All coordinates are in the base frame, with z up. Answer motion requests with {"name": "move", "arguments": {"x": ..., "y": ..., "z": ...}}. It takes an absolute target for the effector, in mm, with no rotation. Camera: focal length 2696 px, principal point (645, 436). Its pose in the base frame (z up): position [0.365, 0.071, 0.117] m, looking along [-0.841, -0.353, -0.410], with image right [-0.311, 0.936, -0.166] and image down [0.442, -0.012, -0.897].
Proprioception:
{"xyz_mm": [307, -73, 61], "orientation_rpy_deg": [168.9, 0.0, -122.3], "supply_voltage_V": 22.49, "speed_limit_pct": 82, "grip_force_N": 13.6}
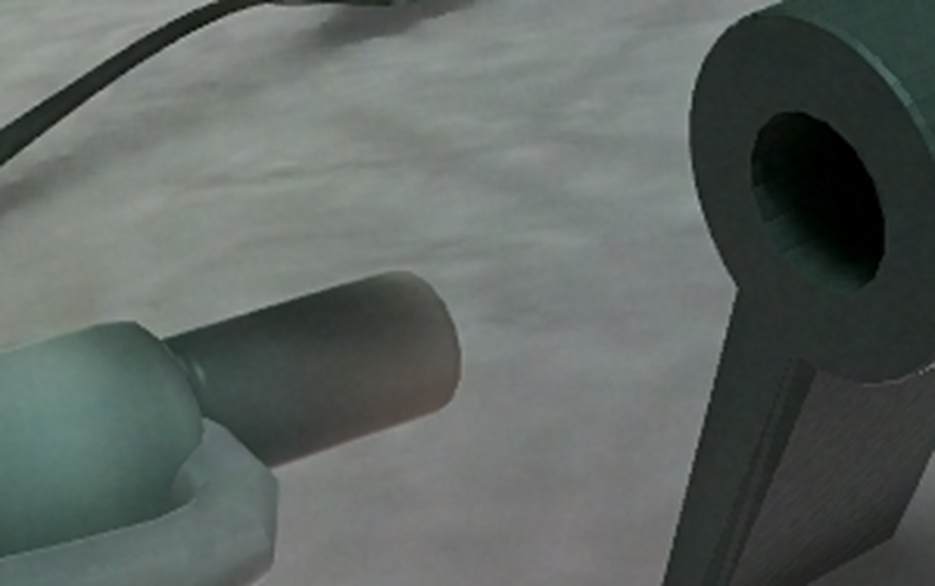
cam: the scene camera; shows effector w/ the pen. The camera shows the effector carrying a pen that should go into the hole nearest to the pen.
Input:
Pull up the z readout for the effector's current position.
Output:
61
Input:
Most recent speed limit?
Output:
82%
